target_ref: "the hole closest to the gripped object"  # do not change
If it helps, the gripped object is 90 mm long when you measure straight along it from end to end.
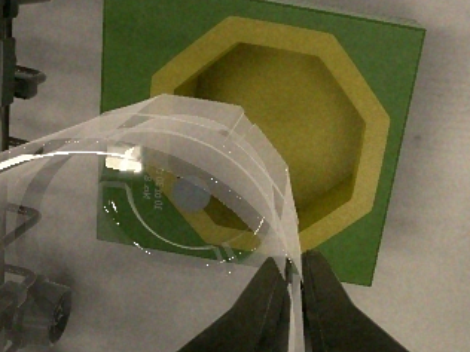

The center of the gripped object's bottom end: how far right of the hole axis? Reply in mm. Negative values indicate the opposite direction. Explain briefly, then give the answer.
Leading end at [194, 187], hole at [265, 145]
Gap along the axis ≈ 16.6 mm
Pushed straight in, it lands at [206, 173]
Its miss has a component of 60.3 px left
Scale that way ≈ 2.73 px/mm
Offset = 60.3 / 2.73 = 22.1 mm
Answer: -22.1
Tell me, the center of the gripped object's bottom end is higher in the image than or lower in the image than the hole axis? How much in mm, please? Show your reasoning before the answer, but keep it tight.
Leading end at [194, 187], hole at [265, 145]
Gap along the axis ≈ 16.6 mm
Pushed straight in, it lands at [206, 173]
Its miss has a component of 28.4 px down in the image
Scale that way ≈ 2.65 px/mm
Offset = 28.4 / 2.65 = 10.7 mm
Answer: Lower, 10.7 mm
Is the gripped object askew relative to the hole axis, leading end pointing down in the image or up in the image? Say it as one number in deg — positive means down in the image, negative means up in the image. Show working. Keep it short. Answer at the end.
Leading end at [194, 187]
50 mm back along its center line: [158, 250]
If it were straight, that would be at [146, 246]
The difference has a component of 3.9 px down in the image
At about 3.44 px/mm, that's 3.9 / 3.44 = 1.1 mm
Its back end leans asin(1.1 / 50) = 1° that way, so its leading end points up in the image
Answer: -1
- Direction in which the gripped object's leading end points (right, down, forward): [-0.01, -0.38, 0.93]
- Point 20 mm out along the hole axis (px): [255, 160]
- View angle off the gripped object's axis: 23 degrees
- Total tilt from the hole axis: 4 degrees
